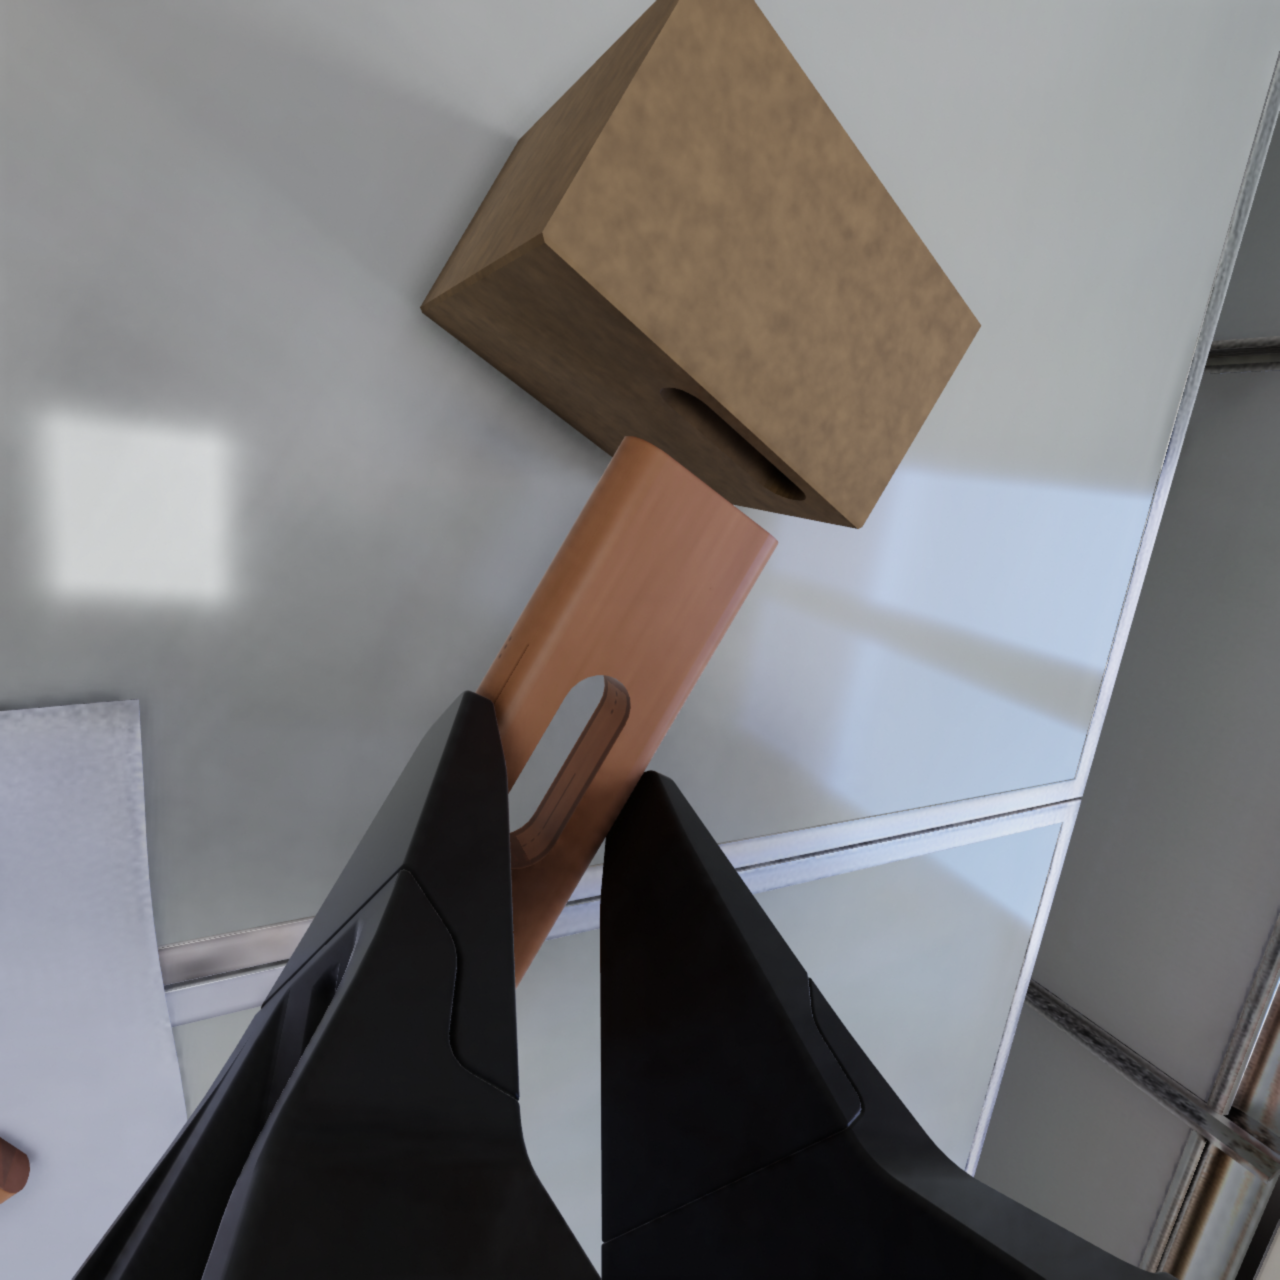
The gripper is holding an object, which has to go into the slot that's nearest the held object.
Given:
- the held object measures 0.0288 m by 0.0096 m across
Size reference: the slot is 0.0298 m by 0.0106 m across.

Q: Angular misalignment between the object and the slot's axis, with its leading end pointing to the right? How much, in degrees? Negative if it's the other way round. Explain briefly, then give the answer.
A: Leading end at (704, 493)
50 mm back along its center line: (529, 791)
If it were straight, that would be at (528, 792)
The difference has a component of 1.0 px to the right
At about 6.91 px/mm, that's 1.0 / 6.91 = 0.1 mm
Its rear end leans asin(0.1 / 50) = 0° that way
So: 0
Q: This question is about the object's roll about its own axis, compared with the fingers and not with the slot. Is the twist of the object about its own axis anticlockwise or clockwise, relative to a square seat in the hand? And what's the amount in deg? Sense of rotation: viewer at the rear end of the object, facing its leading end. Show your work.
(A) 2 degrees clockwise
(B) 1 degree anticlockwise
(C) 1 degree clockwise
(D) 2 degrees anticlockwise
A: Across its leading end, its midline runs from (629, 436) to (769, 543)
Square in the fingers, that would run from (631, 436) to (767, 542)
So it's rolled about 2° anticlockwise
So: D
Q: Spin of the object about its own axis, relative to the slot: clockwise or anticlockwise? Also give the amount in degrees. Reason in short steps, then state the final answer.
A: Across its leading end, its midline runs from (629, 436) to (769, 543)
Matched to the slot, that would run from (631, 436) to (767, 542)
So it's rolled about 2° anticlockwise
So: 2 degrees anticlockwise
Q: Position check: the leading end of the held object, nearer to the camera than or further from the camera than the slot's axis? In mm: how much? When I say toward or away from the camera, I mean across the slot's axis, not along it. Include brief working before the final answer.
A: Leading end at (704, 493), slot at (735, 447)
Gap along the axis ≈ 9.9 mm
Pushed straight in, it lands at (739, 434)
Its miss has a component of 13.5 px nearer to the camera
Scale that way ≈ 2.09 px/mm
Offset = 13.5 / 2.09 = 6.5 mm
So: 6.5 mm nearer
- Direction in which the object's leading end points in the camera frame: [0.51, -0.86, -0.01]
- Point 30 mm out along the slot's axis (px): (636, 616)
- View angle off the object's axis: 78 degrees
